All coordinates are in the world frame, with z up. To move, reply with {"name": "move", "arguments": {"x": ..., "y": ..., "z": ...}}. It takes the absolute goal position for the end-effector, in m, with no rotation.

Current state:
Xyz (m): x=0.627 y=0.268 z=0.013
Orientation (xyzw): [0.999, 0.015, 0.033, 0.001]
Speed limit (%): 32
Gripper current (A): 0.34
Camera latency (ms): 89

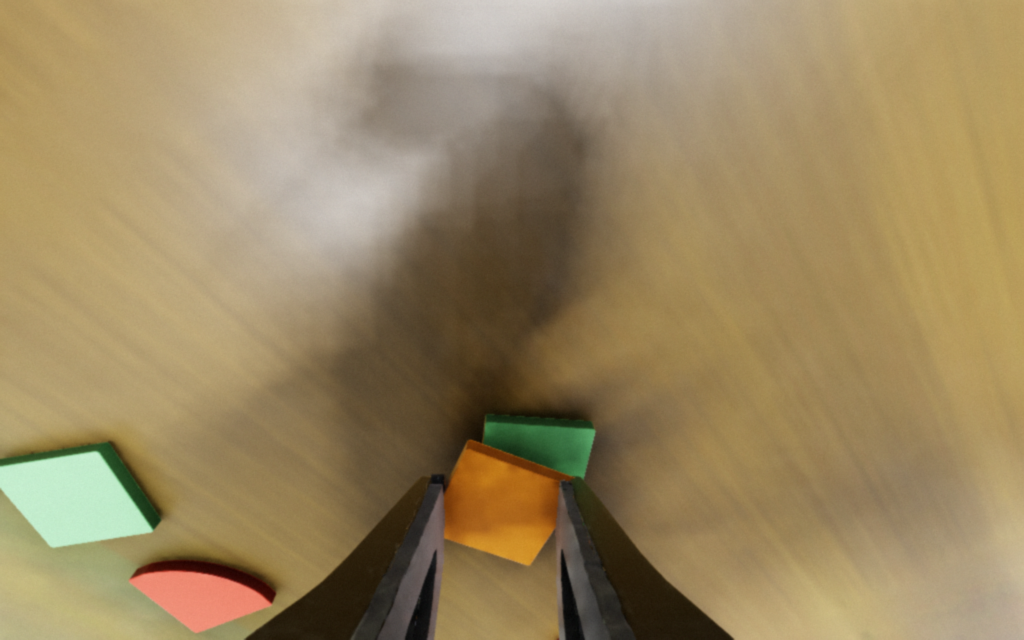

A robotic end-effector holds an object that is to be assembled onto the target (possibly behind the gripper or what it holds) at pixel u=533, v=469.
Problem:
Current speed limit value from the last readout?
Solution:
32%
